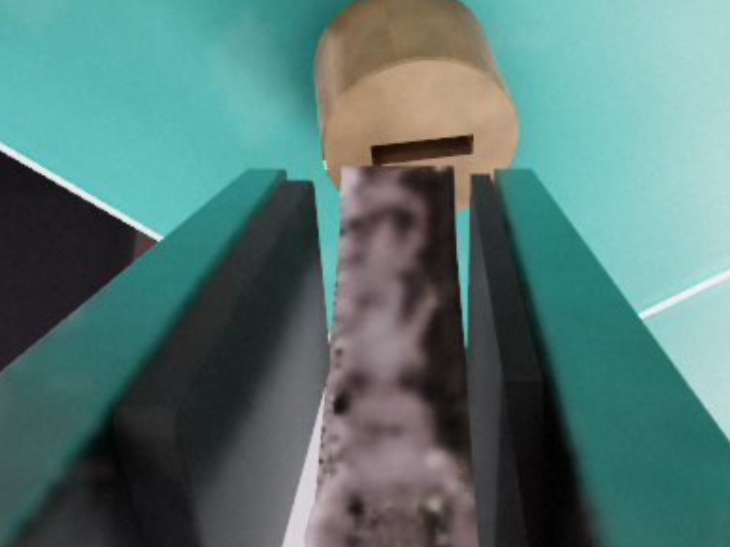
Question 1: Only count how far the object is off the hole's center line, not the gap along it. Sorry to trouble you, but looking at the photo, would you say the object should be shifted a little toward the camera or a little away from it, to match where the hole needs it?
away
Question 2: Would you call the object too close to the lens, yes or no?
Yes
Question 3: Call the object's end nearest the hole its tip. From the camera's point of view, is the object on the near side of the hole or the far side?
The near side.
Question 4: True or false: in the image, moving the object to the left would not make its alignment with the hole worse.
False
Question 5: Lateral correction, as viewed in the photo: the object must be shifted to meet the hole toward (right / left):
Right
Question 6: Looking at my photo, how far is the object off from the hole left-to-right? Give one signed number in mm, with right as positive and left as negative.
-4.0 mm
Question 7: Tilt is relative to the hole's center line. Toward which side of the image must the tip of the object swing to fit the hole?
Left
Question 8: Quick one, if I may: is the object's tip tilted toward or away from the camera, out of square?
Toward
